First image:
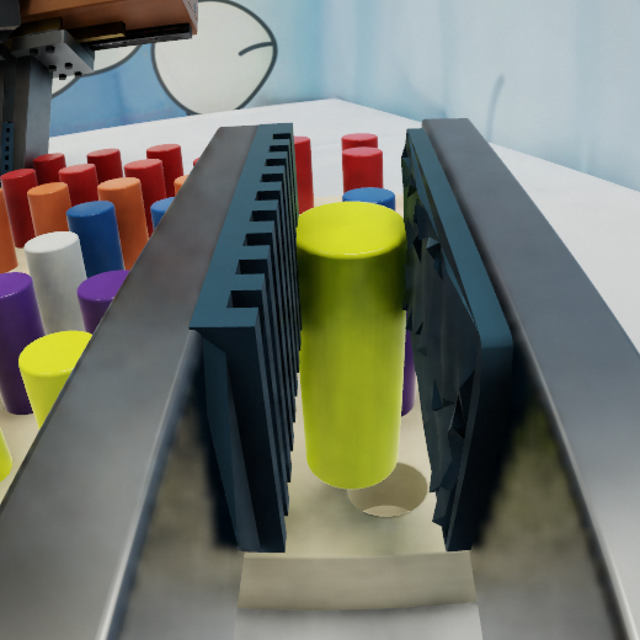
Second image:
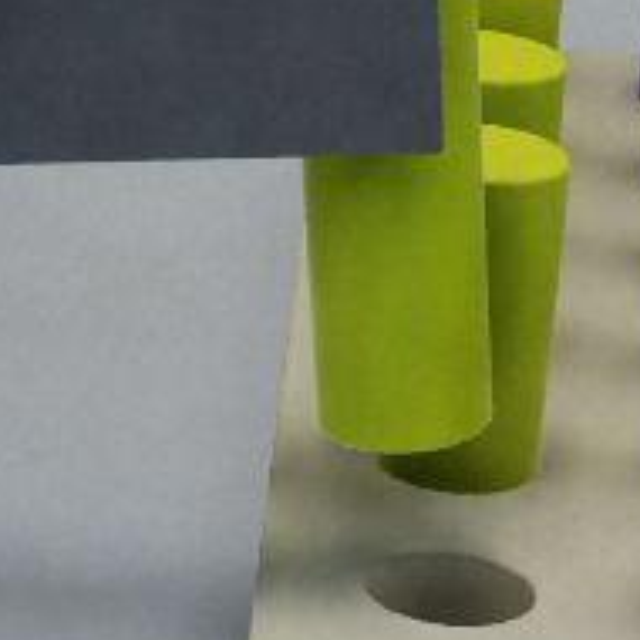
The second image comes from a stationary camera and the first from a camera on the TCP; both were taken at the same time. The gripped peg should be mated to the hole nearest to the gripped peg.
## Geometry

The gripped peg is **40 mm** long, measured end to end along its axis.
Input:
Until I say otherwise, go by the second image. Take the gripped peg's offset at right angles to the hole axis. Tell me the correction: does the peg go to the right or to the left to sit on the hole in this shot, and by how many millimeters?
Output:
To the right, 5.0 millimeters
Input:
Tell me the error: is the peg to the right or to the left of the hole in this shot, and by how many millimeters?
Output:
To the left, 5.0 millimeters
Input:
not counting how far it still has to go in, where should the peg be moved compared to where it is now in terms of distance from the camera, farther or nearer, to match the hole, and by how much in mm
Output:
nearer, 5.9 mm
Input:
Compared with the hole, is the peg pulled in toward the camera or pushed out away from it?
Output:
Pushed out
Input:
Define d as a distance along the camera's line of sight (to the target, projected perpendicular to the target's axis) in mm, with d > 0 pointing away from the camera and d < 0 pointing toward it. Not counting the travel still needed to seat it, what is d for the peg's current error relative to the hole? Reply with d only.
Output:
5.9
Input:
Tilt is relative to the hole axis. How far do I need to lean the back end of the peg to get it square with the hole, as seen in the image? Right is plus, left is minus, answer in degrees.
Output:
7°
